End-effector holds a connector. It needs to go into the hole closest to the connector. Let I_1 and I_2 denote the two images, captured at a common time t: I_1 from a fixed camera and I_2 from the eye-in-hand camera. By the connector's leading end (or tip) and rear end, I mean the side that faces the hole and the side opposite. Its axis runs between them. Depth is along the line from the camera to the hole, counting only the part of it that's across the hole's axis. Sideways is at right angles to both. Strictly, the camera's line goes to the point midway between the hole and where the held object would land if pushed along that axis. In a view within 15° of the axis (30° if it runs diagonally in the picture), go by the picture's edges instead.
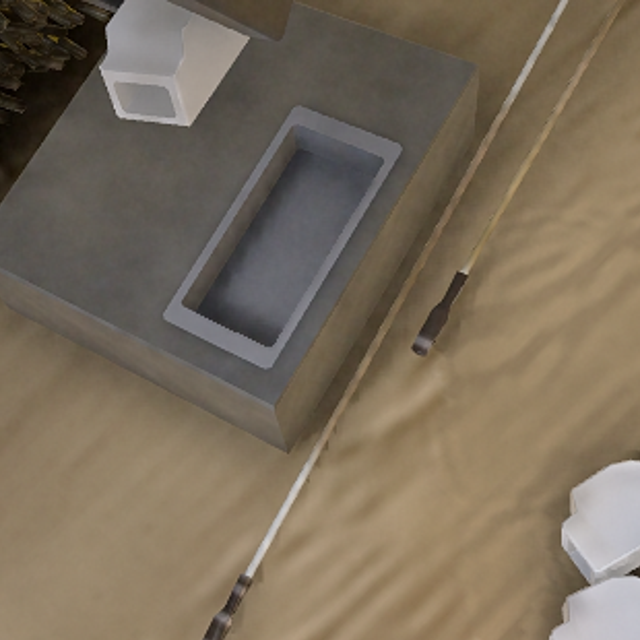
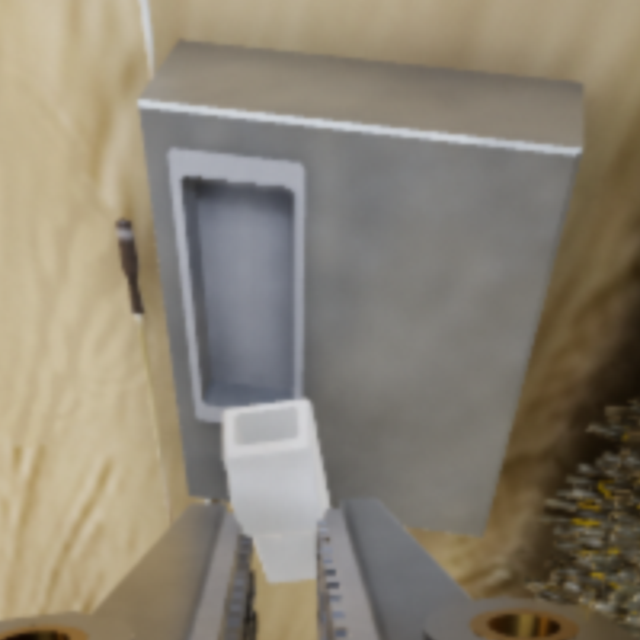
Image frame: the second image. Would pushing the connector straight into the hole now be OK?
No. Tilt the connector's rear end 16° to the left and 9° toward the viewer, pivoting on its leading end. Twist it 8° clockwise, as seen from its rear end. Shift the connector 12.2 mm to the left and 2.4 mm toward the viewer. Then push it straight in.

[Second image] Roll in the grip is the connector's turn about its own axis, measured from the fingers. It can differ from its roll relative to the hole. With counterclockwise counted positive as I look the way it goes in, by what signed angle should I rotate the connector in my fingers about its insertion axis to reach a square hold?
-8°

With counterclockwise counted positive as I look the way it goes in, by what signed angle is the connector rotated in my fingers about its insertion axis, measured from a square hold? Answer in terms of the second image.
8°

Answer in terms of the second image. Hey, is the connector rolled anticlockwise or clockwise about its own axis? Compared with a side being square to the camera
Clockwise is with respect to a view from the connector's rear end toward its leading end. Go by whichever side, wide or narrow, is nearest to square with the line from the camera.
anticlockwise

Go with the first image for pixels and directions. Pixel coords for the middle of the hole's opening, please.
(283, 231)

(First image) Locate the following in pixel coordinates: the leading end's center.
(204, 50)

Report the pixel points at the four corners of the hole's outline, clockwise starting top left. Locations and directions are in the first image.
(293, 122), (386, 158), (271, 349), (179, 304)

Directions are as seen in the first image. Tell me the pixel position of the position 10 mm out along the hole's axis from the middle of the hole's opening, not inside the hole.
(274, 193)

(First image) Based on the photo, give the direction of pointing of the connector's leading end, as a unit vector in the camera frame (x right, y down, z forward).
[0.27, 0.62, 0.74]

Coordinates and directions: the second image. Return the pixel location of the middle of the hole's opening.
(243, 309)

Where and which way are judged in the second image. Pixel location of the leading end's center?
(285, 478)

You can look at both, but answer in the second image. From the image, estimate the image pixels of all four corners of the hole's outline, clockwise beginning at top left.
(179, 175), (294, 188), (293, 416), (202, 404)

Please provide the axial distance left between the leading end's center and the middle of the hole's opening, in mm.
25.7 mm

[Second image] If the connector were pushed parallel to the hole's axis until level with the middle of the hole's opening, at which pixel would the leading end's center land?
(319, 361)

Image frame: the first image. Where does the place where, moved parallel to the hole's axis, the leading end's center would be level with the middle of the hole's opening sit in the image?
(236, 166)
